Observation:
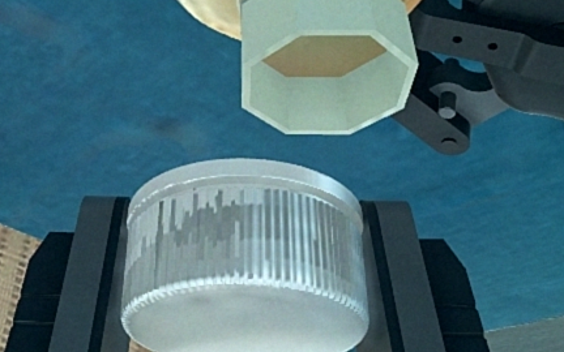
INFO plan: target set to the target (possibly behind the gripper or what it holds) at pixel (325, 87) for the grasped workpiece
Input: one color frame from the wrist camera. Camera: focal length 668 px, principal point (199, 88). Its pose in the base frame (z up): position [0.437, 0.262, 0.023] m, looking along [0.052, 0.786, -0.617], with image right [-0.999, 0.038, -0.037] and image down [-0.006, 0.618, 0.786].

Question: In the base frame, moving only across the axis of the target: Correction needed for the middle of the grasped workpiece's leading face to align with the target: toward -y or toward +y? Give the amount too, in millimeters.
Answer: -y, 4.8 mm
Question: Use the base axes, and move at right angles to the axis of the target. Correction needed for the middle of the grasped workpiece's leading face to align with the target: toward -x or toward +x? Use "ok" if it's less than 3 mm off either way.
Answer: -x
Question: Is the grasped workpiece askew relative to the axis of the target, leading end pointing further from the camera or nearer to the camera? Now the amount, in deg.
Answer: Further, 1°
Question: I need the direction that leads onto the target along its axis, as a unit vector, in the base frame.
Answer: [0.00, 0.00, -1.00]
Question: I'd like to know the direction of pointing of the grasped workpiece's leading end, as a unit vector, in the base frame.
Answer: [-0.01, 0.01, -1.00]
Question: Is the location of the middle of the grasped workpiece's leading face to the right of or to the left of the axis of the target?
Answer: Left
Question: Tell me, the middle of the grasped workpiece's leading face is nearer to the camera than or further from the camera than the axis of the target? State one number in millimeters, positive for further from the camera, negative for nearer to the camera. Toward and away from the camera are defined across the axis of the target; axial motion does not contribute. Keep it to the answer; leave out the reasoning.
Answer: 3.5
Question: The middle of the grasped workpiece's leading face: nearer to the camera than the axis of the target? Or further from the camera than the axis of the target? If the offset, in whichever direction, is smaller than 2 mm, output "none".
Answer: Further
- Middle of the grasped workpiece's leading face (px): (243, 220)
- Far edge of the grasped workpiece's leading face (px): (251, 268)
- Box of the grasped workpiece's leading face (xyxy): [128, 157, 362, 268]
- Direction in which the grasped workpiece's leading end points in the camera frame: [0.04, -0.78, 0.63]
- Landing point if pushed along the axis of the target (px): (243, 103)
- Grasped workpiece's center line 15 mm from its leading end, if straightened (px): (244, 314)
